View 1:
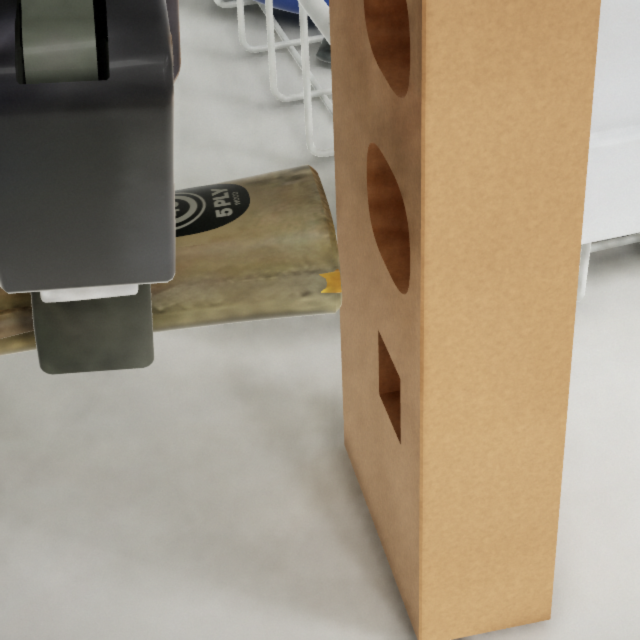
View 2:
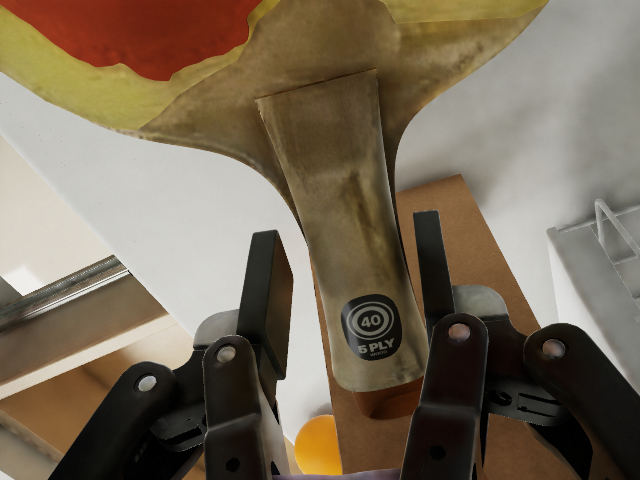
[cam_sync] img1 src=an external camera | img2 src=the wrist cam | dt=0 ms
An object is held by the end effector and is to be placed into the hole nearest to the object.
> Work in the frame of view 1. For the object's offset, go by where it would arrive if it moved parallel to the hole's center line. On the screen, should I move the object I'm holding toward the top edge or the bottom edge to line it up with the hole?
top

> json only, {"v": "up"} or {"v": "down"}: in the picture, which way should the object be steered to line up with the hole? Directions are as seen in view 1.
{"v": "up"}

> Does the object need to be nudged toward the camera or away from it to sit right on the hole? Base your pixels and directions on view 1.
Away from it

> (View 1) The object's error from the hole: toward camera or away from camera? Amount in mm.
Toward camera, 3.3 mm.

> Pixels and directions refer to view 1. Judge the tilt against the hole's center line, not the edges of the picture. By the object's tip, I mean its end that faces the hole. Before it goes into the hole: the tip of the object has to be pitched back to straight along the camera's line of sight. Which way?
Away from the lens

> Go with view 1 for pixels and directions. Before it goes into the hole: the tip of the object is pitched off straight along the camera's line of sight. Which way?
Toward the lens
